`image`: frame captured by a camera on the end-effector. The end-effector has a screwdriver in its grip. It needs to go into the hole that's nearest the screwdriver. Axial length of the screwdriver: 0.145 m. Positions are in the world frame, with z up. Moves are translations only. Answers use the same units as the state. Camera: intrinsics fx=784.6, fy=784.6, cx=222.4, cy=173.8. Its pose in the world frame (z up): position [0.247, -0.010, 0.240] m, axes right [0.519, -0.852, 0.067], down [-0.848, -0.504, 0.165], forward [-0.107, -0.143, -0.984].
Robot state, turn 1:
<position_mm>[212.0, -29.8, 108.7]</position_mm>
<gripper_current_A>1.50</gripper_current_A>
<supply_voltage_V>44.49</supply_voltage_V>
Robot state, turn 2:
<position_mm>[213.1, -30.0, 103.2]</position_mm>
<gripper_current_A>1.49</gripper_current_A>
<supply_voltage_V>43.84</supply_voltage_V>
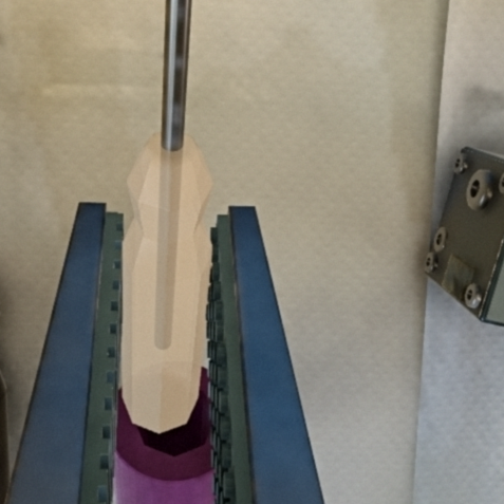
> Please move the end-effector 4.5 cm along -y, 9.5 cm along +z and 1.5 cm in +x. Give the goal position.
[228.1, -75.0, 198.2]
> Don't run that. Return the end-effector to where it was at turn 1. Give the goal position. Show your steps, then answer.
Now at [213.1, -30.0, 103.2]
Move by [-1.1, 0.2, 5.5]
x: 213.1 - 1.1 = 212.0
y: -30.0 + 0.2 = -29.8
z: 103.2 + 5.5 = 108.7
Answer: [212.0, -29.8, 108.7]
